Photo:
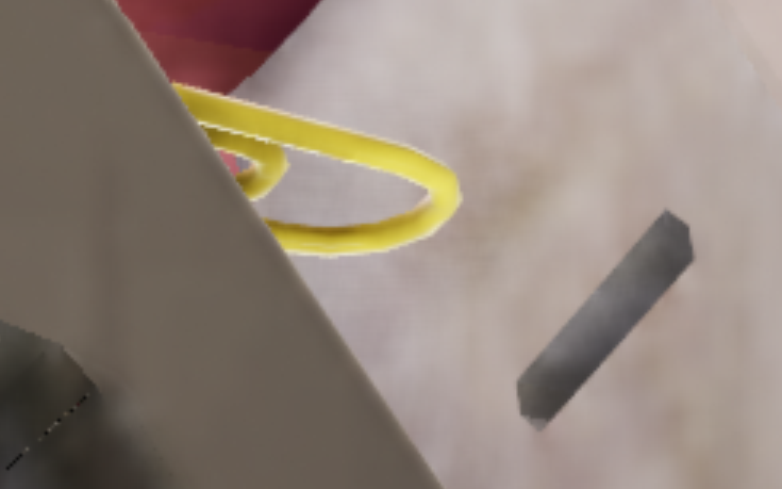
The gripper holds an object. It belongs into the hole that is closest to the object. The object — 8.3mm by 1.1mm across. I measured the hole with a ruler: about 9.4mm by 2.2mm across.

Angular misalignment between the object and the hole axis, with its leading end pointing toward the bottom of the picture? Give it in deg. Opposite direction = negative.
1
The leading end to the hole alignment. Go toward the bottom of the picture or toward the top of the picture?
down
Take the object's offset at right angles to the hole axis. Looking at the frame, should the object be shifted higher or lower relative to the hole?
Lower
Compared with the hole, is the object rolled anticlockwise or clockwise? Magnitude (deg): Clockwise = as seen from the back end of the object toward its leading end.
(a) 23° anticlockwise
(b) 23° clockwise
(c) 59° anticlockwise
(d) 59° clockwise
b
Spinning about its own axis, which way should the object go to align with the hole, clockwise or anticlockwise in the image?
It should go anticlockwise.
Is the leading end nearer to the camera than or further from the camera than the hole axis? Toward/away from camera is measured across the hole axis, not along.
further
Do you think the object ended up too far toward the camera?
No
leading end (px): [437, 223]
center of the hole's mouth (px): [602, 322]
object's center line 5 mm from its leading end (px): [319, 194]
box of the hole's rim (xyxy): [516, 212, 693, 429]
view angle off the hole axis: 48°
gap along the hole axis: 2 mm
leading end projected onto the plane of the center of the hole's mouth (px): [487, 235]
